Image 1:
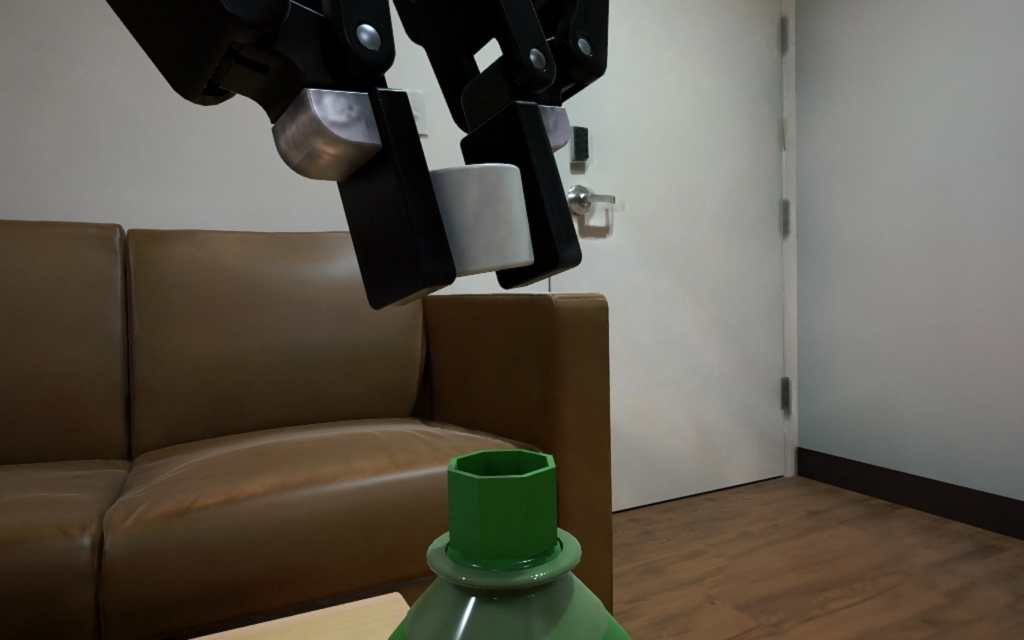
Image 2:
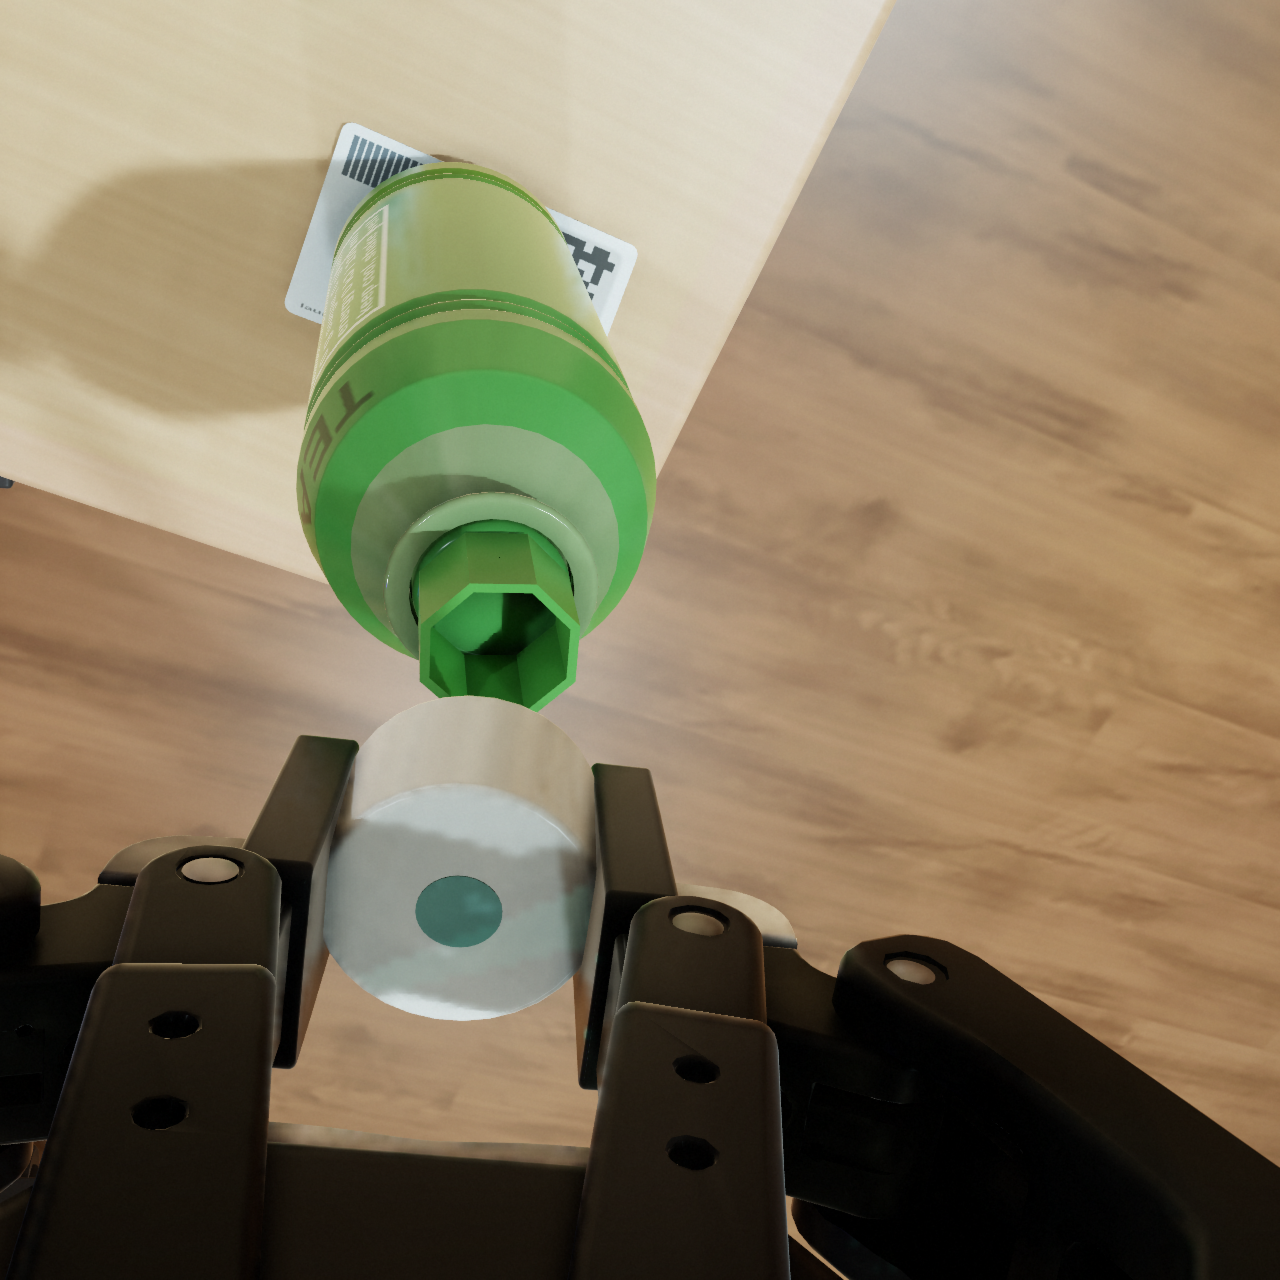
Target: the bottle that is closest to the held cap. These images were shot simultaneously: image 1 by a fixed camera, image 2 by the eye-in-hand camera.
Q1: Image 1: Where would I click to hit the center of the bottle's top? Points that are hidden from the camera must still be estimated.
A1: (501, 462)

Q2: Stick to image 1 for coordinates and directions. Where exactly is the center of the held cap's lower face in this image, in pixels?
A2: (465, 275)

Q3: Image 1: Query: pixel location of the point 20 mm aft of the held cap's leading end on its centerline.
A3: (449, 181)

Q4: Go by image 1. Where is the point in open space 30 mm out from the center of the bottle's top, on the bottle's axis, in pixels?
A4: (497, 325)

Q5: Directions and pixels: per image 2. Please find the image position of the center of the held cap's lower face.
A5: (472, 805)

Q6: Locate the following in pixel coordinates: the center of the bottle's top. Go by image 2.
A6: (499, 654)

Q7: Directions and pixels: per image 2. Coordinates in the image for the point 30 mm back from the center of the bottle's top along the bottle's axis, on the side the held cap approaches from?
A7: (514, 773)

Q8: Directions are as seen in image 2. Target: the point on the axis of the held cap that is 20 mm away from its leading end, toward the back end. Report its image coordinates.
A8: (459, 908)

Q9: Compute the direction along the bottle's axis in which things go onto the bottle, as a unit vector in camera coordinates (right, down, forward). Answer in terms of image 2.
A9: [-0.15, -0.50, 0.85]

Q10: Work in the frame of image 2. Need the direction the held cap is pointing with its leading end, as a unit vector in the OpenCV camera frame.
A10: [-0.05, -0.42, 0.91]

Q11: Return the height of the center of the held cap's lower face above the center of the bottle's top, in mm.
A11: 41 mm

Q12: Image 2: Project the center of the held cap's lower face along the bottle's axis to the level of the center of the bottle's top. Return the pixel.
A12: (459, 633)

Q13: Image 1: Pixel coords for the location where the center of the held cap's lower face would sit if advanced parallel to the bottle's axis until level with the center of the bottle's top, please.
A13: (471, 465)

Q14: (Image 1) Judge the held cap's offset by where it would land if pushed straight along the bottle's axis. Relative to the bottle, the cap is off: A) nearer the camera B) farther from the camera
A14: A

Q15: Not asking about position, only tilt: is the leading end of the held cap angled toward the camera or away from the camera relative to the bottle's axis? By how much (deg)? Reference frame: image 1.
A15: Away, 1 deg

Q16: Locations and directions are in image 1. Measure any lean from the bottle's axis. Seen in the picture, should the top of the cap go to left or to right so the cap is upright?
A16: right

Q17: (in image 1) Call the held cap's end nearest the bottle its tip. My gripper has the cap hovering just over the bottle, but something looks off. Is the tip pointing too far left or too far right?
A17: Too far right.
